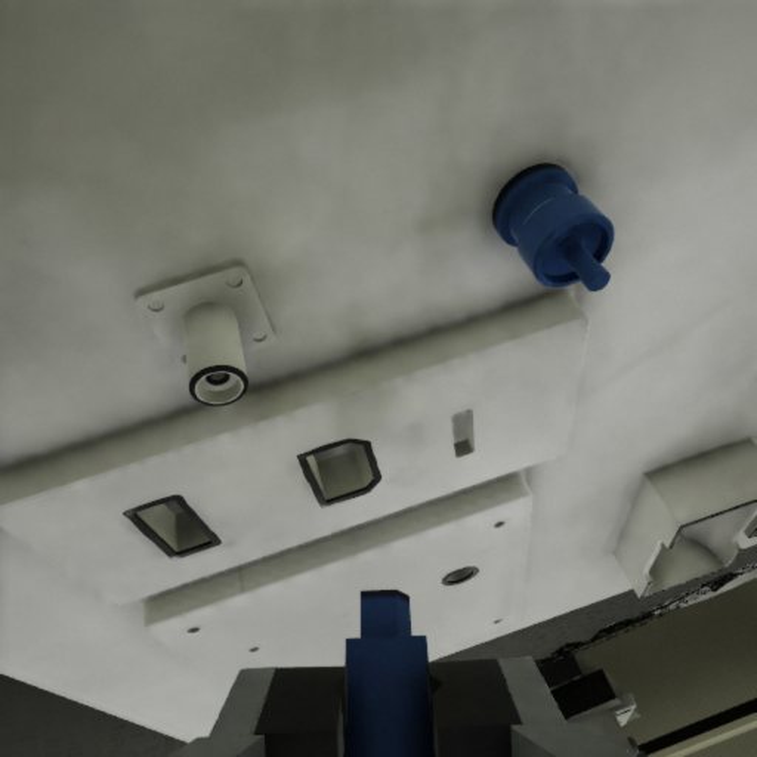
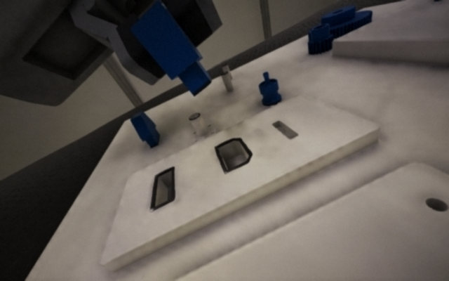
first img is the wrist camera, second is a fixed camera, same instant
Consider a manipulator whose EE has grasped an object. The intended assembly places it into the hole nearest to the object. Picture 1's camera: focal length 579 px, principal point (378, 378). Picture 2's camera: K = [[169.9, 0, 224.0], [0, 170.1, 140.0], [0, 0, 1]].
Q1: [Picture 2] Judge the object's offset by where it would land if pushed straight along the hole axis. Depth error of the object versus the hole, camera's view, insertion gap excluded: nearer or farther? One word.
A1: farther
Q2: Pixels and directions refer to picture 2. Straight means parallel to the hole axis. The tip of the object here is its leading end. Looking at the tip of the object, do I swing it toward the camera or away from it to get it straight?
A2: Away
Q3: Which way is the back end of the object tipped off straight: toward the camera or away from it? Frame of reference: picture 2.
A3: The back end is tipped away from the camera.
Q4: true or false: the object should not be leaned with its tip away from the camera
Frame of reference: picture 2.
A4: false
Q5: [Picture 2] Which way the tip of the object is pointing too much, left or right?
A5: It points too much to the right.
